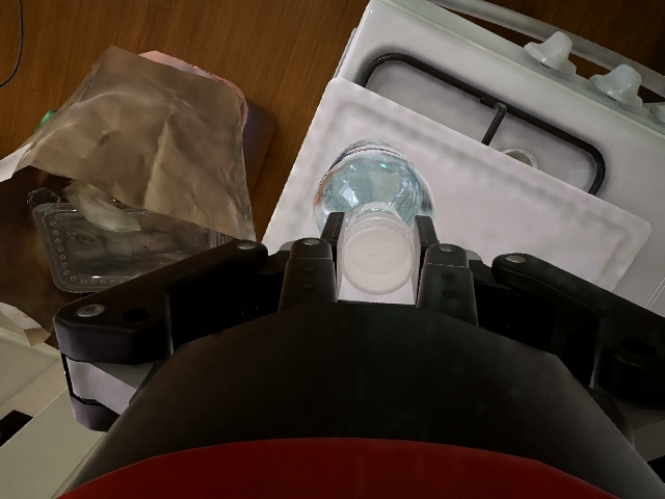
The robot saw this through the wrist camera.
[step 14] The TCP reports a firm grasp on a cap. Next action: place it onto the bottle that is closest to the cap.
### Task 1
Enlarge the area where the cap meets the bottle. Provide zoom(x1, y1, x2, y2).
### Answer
zoom(300, 180, 430, 310)
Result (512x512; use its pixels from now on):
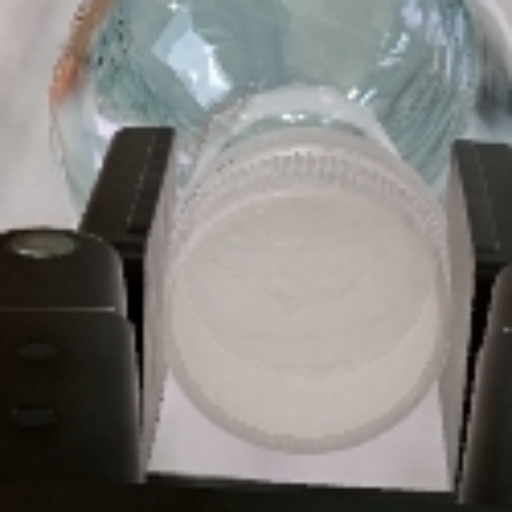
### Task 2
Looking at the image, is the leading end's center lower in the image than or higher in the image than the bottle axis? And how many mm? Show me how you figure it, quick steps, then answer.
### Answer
Leading end at (307, 267), bottle at (300, 226)
Gap along the axis ≈ 16.2 mm
Pushed straight on, it lands at (301, 227)
Its miss has a component of 0.6 px toward the bottom of the picture
Scale that way ≈ 9.22 px/mm
Offset = 0.6 / 9.22 = 0.1 mm
=> 0.1 mm lower
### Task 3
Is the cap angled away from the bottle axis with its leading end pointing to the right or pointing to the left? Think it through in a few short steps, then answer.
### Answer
Leading end at (307, 267)
10 mm back along its center line: (304, 306)
If it were straight, that would be at (310, 295)
The difference has a component of 6.0 px to the left
At about 10.91 px/mm, that's 6.0 / 10.91 = 0.5 mm
Its back end leans asin(0.5 / 10) = 3° that way, so its leading end points to the right
=> right
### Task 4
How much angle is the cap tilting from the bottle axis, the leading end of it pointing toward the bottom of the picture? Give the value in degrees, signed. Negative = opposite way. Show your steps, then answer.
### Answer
Leading end at (307, 267)
10 mm back along its center line: (304, 306)
If it were straight, that would be at (310, 295)
The difference has a component of 11.1 px toward the bottom of the picture
At about 10.45 px/mm, that's 11.1 / 10.45 = 1.1 mm
Its back end leans asin(1.1 / 10) = 6° that way, so its leading end points toward the top of the picture
=> -6
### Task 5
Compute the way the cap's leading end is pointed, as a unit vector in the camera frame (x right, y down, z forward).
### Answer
[0.11, -0.36, 0.93]
